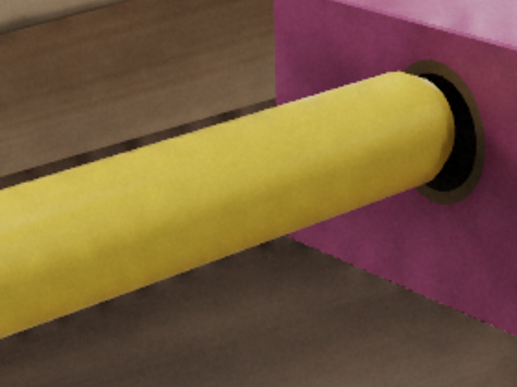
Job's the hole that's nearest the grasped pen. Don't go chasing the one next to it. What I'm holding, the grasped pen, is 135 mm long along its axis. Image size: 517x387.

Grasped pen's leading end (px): [424, 121]
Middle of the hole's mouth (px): [436, 133]
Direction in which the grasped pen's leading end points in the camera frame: [0.71, -0.33, 0.63]
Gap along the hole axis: 0.12 cm
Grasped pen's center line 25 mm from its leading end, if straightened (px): [261, 154]
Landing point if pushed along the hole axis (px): [431, 119]
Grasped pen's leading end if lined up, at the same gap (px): [428, 134]
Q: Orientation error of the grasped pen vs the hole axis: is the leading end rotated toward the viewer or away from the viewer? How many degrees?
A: 1.2° away
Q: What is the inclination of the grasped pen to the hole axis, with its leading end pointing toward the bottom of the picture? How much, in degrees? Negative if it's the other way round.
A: -5.4
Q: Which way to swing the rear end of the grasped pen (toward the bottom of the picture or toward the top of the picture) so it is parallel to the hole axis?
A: Up
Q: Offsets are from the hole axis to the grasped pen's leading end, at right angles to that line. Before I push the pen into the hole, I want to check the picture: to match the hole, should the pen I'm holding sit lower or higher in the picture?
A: lower
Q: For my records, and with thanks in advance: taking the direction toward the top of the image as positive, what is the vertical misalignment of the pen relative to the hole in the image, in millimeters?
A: +1.8 mm
